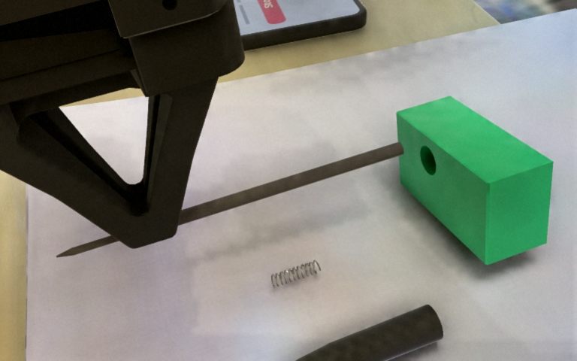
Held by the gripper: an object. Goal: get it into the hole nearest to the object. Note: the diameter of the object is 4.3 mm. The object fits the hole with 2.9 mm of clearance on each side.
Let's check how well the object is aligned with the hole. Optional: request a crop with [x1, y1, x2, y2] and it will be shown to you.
[320, 50, 500, 230]
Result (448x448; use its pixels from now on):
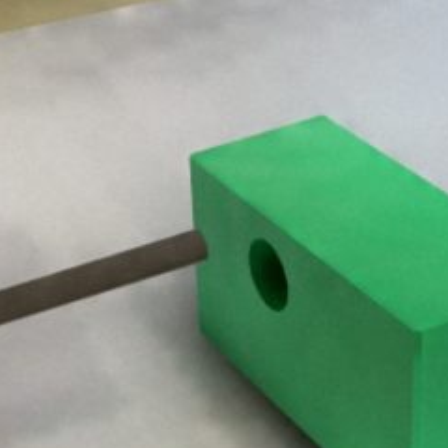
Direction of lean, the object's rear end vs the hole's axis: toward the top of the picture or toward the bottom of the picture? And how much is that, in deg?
0 deg
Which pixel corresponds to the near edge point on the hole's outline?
(284, 270)
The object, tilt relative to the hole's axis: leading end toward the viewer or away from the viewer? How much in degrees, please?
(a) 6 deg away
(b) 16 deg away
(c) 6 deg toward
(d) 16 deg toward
c
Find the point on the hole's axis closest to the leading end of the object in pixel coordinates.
(205, 295)
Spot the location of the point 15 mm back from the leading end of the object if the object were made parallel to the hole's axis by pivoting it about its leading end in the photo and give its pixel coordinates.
(96, 277)
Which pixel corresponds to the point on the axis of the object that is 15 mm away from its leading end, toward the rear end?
(93, 278)
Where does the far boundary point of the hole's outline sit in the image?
(252, 279)
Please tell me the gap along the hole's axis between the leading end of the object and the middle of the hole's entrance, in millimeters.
9
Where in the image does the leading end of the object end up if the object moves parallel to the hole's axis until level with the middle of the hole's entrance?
(265, 224)
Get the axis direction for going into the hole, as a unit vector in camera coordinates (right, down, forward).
[0.93, -0.29, 0.22]
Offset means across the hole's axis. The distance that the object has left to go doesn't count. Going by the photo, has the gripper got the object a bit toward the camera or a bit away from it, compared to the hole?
A bit toward the camera, 4 mm.
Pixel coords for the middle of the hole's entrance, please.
(268, 275)
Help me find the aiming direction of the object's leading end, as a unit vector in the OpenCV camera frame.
[0.95, -0.30, 0.12]
